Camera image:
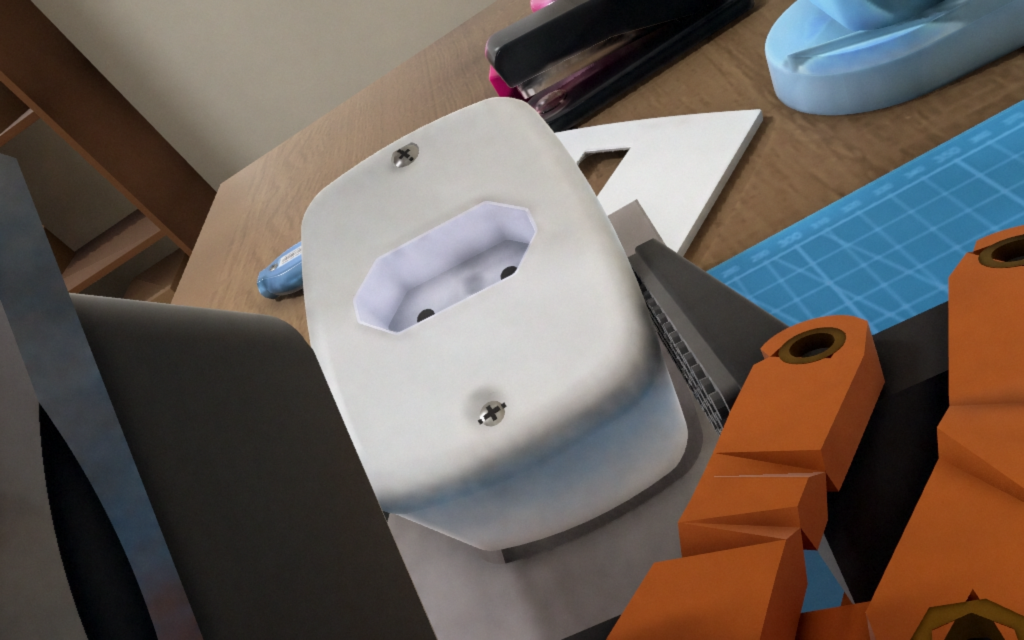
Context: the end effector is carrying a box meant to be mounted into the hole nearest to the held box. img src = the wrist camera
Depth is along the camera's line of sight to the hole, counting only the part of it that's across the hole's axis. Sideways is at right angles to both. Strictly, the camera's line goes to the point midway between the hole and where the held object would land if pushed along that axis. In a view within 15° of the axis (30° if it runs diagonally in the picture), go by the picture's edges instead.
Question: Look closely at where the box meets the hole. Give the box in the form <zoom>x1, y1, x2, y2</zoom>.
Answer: <zoom>310, 30, 920, 640</zoom>
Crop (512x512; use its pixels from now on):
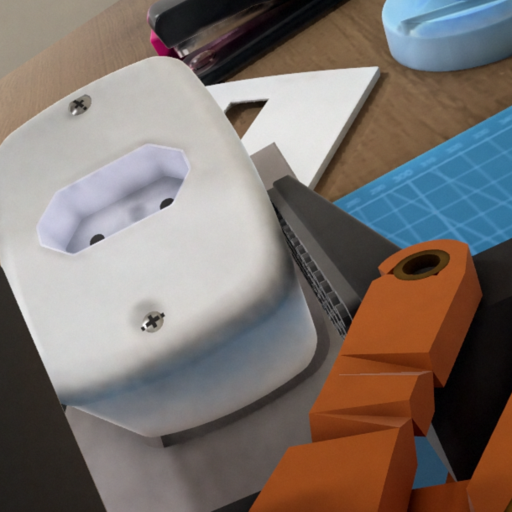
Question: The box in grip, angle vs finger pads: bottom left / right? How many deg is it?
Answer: 0°
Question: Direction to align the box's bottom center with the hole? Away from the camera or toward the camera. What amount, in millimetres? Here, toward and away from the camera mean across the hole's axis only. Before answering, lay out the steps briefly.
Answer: Bottom at [182, 284], hole at [205, 308]
Gap along the axis ≈ 13.5 mm
Pushed straight in, it lands at [204, 312]
Its miss has a component of 3.0 px toward the camera
Scale that way ≈ 2.25 px/mm
Offset = 3.0 / 2.25 = 1.3 mm
So: Away, 1.3 mm
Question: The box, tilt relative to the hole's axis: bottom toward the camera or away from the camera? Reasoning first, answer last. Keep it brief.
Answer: If it were straight, the box would be seen about 51° from end-on
It's seen about 32° from end-on
Its rear end leans 51 - 32 = 19° toward the camera, so its bottom points away from the camera
So: Away
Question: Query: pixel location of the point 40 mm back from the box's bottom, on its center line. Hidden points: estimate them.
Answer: [124, 214]
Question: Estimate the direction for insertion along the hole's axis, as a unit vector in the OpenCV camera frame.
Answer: [0.49, 0.65, 0.57]
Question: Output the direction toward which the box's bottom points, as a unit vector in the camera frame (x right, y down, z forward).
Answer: [0.35, 0.46, 0.81]
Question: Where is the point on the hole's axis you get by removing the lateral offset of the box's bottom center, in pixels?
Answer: [183, 280]
